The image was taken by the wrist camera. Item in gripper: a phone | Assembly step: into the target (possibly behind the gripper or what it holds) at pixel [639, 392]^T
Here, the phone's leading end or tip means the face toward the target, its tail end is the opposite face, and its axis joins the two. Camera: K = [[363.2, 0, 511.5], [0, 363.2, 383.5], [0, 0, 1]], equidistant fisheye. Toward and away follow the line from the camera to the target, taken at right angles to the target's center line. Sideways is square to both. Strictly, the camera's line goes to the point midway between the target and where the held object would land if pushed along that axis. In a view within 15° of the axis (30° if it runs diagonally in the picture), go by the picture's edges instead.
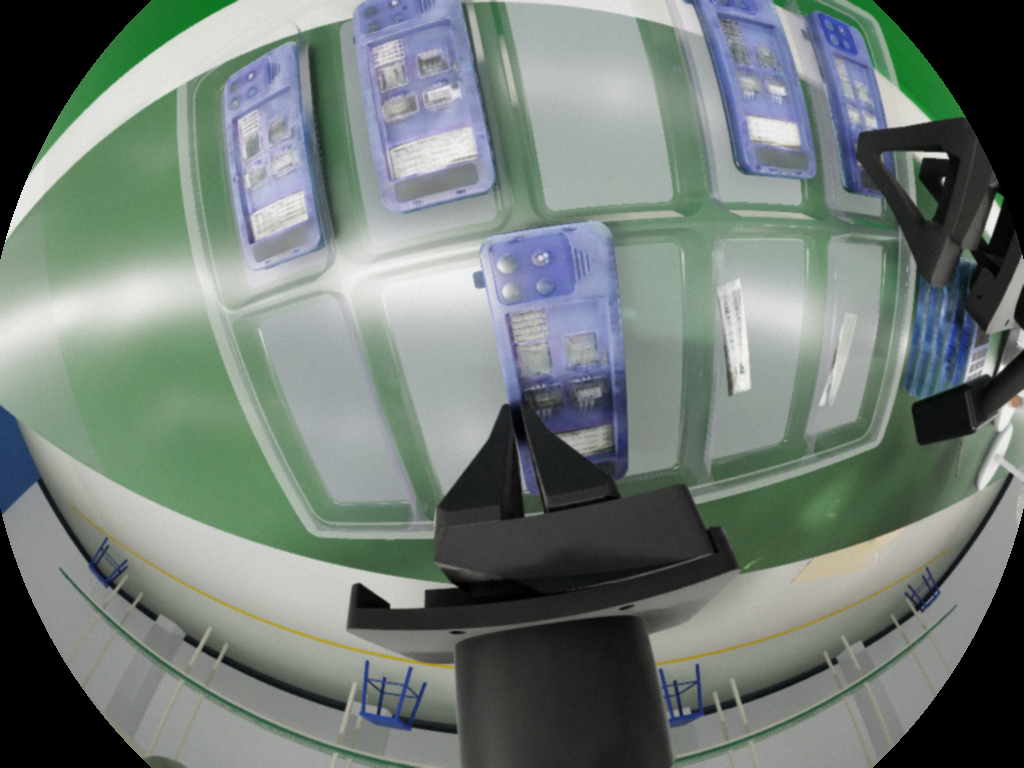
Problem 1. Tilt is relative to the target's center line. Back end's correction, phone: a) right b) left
b
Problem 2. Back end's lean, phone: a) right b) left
a
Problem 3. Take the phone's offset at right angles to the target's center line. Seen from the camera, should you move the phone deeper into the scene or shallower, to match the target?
Deeper
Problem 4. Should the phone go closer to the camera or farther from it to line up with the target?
Farther
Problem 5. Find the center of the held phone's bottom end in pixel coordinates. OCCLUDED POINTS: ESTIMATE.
(556, 367)
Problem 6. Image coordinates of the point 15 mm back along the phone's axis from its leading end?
(562, 379)
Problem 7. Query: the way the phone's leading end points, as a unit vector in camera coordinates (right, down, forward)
[-0.03, -0.40, 0.92]
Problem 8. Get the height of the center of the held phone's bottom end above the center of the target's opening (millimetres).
2 mm
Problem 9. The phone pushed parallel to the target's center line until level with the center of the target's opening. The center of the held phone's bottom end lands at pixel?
(556, 365)
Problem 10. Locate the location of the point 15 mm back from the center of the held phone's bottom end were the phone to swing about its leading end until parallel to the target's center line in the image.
(559, 380)
